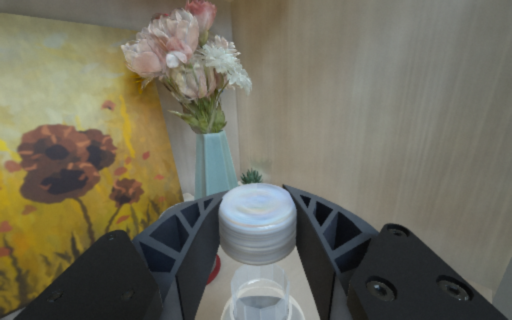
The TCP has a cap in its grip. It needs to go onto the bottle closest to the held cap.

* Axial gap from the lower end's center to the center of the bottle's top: 36.8 mm
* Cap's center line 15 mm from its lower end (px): (257, 210)
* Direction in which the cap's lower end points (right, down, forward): [0.02, 0.92, 0.39]
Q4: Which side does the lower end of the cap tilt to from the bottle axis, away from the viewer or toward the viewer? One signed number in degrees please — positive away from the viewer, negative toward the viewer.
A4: 4
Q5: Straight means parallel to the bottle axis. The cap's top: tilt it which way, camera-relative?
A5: Away from the camera.
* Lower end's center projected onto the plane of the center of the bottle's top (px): (260, 286)
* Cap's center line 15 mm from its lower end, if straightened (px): (257, 209)
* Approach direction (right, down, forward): [0.04, 0.95, 0.32]
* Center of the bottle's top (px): (260, 282)
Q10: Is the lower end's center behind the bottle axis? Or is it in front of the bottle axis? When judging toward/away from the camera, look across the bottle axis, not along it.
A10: In front
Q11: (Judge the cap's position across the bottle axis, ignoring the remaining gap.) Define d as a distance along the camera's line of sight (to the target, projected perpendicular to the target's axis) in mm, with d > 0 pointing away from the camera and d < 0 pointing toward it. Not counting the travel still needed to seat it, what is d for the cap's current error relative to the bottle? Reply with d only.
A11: -2.7
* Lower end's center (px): (258, 233)
